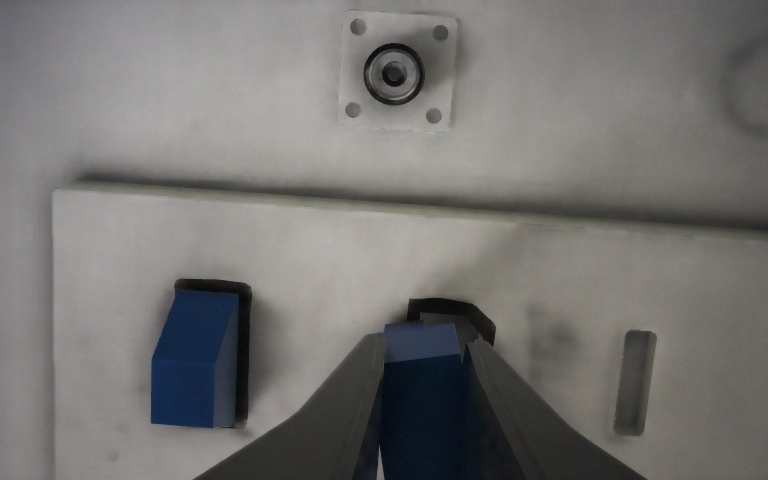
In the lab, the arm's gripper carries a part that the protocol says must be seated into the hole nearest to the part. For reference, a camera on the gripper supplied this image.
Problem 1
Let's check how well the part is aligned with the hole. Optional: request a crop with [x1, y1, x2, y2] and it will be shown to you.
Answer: [360, 230, 580, 450]
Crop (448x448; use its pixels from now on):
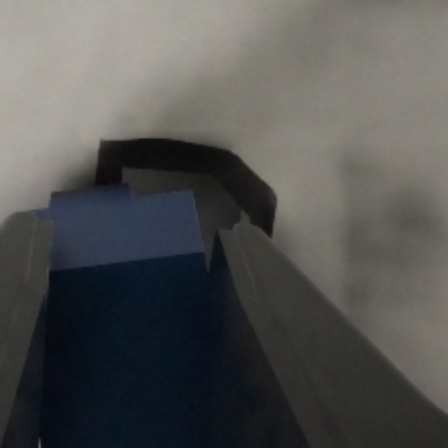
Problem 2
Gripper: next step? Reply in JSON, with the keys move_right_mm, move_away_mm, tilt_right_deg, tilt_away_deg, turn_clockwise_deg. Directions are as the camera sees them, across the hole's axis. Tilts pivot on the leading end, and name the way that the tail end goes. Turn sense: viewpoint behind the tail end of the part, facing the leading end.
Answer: {"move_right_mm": 4.0, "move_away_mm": 0.3, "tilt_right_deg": -1, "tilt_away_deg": 2, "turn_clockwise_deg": 12}
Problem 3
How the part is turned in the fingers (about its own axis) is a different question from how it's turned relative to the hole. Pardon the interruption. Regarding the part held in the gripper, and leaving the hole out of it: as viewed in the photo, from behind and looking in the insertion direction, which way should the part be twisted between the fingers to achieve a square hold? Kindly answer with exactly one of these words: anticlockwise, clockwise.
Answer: clockwise
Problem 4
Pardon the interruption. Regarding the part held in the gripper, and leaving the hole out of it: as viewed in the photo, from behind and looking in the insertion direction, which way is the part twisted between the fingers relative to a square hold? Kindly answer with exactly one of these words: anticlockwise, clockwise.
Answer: anticlockwise
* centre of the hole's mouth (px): (178,288)
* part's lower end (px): (126,297)
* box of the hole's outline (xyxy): [106, 167, 249, 403]
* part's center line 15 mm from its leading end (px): (129,367)
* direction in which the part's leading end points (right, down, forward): [0.03, -0.17, 0.99]
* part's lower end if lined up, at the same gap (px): (179,298)
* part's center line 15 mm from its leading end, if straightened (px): (127,376)
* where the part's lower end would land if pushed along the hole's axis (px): (125,287)
